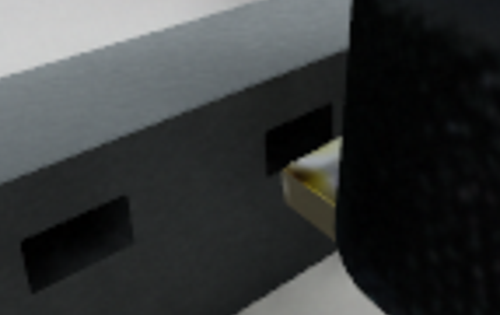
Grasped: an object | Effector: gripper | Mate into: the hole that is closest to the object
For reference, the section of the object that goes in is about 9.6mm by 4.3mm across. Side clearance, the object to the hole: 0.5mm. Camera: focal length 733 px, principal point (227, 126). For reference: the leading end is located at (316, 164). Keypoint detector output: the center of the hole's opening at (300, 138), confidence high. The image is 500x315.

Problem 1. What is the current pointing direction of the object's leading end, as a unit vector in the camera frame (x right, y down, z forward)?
[-0.53, -0.37, 0.77]
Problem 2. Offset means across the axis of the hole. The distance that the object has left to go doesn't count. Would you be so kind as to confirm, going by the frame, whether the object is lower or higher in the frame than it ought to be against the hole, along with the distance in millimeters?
Lower, 2.0 mm
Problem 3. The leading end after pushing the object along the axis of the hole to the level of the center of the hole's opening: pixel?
(285, 152)
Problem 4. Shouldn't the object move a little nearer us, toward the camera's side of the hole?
No
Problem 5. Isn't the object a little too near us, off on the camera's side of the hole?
Yes
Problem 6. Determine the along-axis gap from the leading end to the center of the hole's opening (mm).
4.5 mm
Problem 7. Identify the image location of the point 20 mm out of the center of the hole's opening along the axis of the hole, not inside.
(462, 198)
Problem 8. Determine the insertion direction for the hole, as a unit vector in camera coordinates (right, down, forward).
[-0.66, -0.26, 0.71]
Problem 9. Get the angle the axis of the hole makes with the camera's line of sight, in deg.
51°
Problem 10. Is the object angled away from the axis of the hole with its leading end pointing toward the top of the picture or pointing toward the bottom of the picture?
Up
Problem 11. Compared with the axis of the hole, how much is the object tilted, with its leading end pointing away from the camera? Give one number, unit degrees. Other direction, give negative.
6
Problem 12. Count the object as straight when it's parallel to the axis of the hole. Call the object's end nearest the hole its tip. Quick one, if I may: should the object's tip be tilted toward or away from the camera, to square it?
Toward
